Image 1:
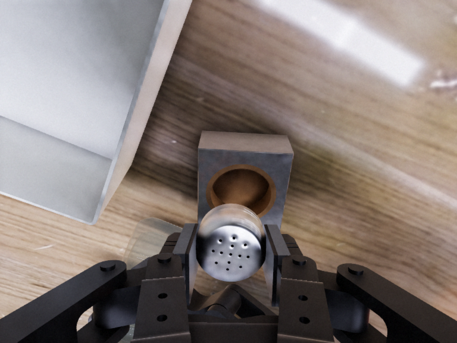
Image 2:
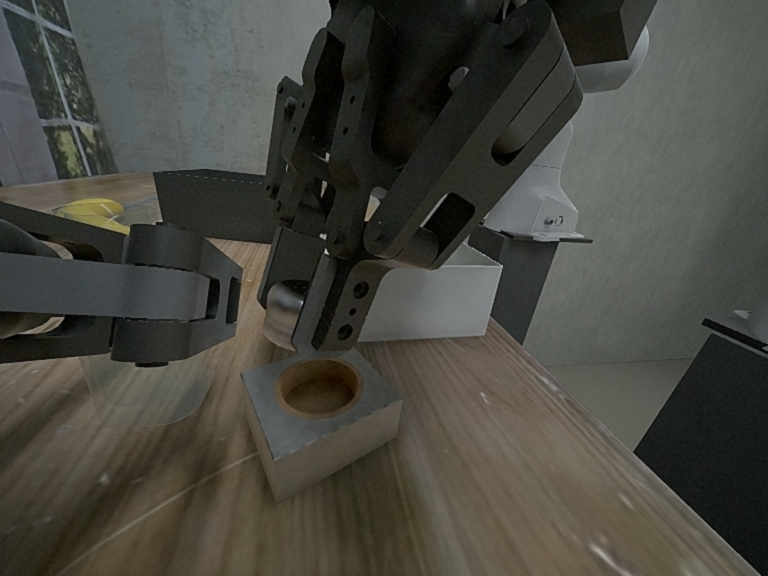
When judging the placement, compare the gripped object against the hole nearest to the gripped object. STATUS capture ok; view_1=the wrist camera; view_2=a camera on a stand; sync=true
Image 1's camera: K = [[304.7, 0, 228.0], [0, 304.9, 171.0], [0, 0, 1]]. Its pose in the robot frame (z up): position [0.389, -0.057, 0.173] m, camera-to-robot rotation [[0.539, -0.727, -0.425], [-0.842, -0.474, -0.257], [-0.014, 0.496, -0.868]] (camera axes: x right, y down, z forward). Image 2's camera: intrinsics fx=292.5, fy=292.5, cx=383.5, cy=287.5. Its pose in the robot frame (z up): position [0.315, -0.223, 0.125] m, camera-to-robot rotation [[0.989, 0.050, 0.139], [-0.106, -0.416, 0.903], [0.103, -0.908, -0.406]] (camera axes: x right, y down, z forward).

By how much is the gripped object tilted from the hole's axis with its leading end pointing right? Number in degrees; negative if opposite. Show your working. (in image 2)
Leading end at (303, 333)
10 mm back along its center line: (308, 312)
If it were straight, that would be at (302, 312)
The difference has a component of 5.6 px right
At about 2.46 px/mm, that's 5.6 / 2.46 = 2.3 mm
Its rear end leans asin(2.3 / 10) = 13° that way, so its leading end points left
Answer: -13

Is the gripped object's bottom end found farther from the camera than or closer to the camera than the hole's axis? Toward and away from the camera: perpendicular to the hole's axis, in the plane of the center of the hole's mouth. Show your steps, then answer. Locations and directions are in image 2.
Image 2: leading end at (303, 333), hole at (320, 383)
Image 1: leading end at (231, 233), hole at (240, 195)
Let g be the gap along the axis, d the offset away from image 2's camera, and s the offset to the right in image 2
s ≈ -7.7 mm
In image 2 it looks 21.1 mm out along the axis: 0.74 g + 0.67 d + 0.02 s = 21.1
In image 1 it looks 19.7 mm out along the axis: 0.56 g - 0.4 d - 0.72 s = 19.7
Solving: g = 26.8 mm, d = 2.1 mm
Answer: Farther

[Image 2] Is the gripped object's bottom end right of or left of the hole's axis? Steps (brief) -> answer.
Leading end at (303, 333), hole at (320, 383)
Gap along the axis ≈ 26.8 mm
Pushed straight in, it lands at (303, 381)
Its miss has a component of 17.0 px left
Scale that way ≈ 2.2 px/mm
Offset = 17.0 / 2.2 = 7.7 mm
Answer: Left

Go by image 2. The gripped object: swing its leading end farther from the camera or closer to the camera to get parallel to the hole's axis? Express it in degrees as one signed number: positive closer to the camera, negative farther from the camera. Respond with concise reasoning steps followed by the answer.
Leading end at (303, 333)
10 mm back along its center line: (308, 312)
If it were straight, that would be at (302, 312)
The difference has a component of 1.4 px farther from the camera
At about 1.17 px/mm, that's 1.4 / 1.17 = 1.2 mm
Its rear end leans asin(1.2 / 10) = 7° that way, so its leading end points closer to the camera
Answer: -7
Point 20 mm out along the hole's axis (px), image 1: (241, 216)
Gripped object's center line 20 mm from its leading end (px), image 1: (230, 253)
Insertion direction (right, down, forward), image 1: [0.01, -0.50, 0.87]
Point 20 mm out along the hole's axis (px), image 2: (321, 348)
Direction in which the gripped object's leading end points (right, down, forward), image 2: [-0.29, 0.93, 0.23]
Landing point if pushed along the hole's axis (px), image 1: (231, 203)

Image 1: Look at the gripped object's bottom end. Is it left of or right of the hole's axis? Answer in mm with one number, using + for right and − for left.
-5.6

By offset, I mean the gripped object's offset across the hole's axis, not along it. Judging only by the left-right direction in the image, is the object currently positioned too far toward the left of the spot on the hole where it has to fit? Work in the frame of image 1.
Yes
